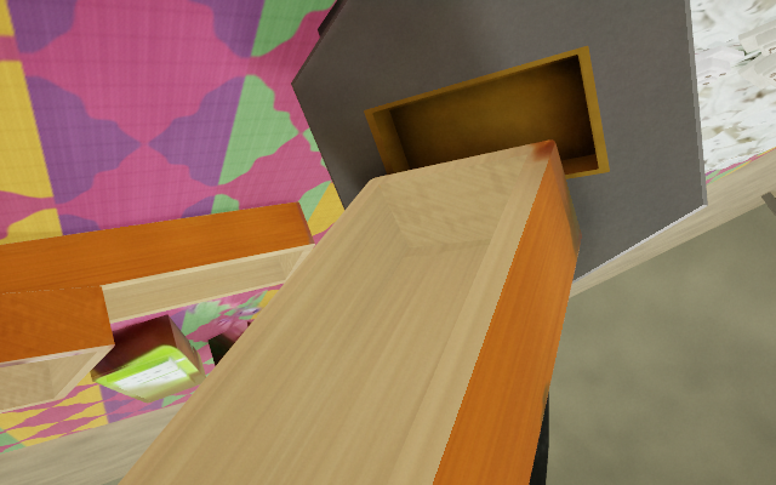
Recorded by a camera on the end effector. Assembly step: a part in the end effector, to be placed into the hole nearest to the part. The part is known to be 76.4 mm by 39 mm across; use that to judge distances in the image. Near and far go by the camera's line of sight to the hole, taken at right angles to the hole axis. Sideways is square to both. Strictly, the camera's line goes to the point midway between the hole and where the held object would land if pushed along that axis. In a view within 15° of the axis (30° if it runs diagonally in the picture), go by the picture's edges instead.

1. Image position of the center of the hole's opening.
(478, 139)

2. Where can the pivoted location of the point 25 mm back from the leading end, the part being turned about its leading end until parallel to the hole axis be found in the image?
(453, 235)

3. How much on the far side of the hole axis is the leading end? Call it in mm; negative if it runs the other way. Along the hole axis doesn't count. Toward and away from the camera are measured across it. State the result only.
21.7

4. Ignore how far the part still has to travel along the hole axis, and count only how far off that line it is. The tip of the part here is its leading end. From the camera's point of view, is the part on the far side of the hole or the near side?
The far side

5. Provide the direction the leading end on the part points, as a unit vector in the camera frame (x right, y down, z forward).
[0.40, -0.60, 0.69]

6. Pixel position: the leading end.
(470, 203)

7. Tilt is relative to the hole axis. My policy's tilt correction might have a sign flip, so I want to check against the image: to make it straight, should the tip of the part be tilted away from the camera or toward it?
The tip should be tilted away from the camera.

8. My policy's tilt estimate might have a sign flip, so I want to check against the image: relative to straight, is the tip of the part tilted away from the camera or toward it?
The tip is tilted toward the camera.

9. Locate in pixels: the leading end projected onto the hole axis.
(474, 146)

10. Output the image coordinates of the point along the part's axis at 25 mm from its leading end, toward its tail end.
(450, 241)

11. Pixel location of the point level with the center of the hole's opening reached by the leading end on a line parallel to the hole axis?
(474, 195)

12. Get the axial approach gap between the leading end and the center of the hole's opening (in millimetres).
7.5

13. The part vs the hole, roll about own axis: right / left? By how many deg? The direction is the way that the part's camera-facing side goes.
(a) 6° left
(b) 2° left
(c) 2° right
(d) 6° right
b

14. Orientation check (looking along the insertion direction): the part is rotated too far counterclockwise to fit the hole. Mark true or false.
True
